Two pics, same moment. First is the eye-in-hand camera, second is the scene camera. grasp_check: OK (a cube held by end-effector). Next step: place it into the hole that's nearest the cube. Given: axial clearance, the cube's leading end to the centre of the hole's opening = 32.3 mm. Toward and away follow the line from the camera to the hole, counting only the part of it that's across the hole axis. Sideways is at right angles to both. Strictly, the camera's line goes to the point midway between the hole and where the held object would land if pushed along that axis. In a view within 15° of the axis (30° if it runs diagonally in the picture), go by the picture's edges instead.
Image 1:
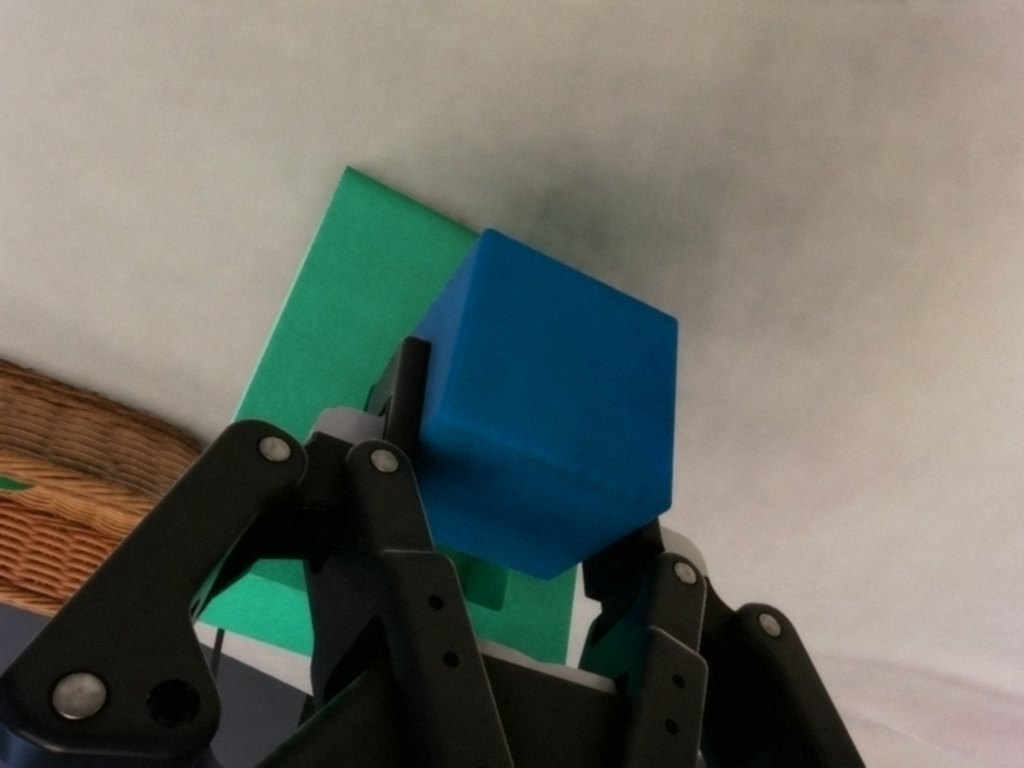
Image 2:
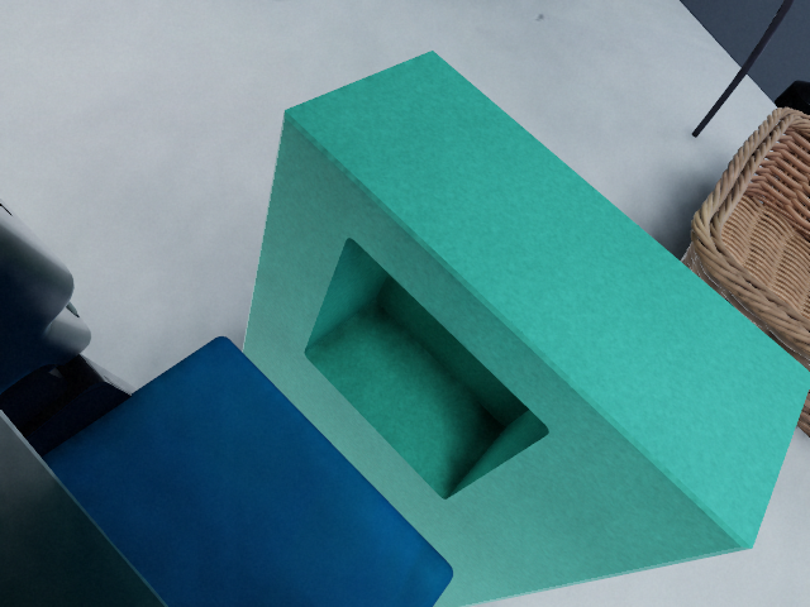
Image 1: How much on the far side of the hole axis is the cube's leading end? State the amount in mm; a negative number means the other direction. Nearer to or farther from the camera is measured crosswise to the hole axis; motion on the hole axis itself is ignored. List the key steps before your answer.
Image 1: leading end at [473, 459], hole at [434, 493]
Image 2: leading end at [308, 489], hole at [402, 385]
Let g be the gap along the axis, d the offset away from image 1's camera, and s the offset downward in image 1
s ≈ 0.3 mm
In image 1 it looks 12.6 mm out along the axis: 0.54 g + 0.84 d = 12.6
In image 2 it looks 25.3 mm out along the axis: 0.87 g + 0.45 d - 0.2 s = 25.3
Solving: g = 32.0 mm, d = -5.6 mm
So: -5.6
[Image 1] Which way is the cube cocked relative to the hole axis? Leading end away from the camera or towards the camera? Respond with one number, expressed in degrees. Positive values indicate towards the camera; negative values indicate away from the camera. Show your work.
If it were straight, the cube would be seen about 36° from end-on
It's seen about 35° from end-on
Its back end leans 36 - 35 = 1° towards the camera, so its leading end points away from the camera
So: -1
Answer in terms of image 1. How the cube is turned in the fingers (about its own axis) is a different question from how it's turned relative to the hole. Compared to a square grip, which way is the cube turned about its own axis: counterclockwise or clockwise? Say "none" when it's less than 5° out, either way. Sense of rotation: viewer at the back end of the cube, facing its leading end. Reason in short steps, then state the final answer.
Across its leading end, its midline runs from [379, 422] to [560, 493]
Square in the fingers, that would run from [379, 423] to [560, 493]
So it's rolled about 0°
So: none
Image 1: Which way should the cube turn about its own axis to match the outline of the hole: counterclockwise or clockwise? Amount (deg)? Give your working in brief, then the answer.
Across its leading end, its midline runs from [379, 422] to [560, 493]
Matched to the hole, that would run from [380, 420] to [560, 495]
So it's rolled about 1° counterclockwise
So: 1° clockwise
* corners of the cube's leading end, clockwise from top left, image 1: [402, 342], [570, 414], [548, 584], [353, 515]
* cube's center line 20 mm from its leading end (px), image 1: [510, 424]
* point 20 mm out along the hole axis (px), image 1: [465, 465]
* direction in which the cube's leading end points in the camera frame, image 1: [-0.46, 0.47, 0.76]
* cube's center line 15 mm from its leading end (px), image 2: [242, 553]
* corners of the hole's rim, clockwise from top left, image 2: [348, 234], [552, 431], [444, 500], [303, 354]
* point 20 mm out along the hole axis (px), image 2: [339, 443]
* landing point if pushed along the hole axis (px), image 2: [418, 383]
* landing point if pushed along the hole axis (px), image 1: [422, 507]
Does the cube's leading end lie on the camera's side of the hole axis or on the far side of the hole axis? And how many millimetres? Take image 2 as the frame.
5.4 mm to the camera's side
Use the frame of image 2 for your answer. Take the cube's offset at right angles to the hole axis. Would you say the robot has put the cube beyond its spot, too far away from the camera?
No
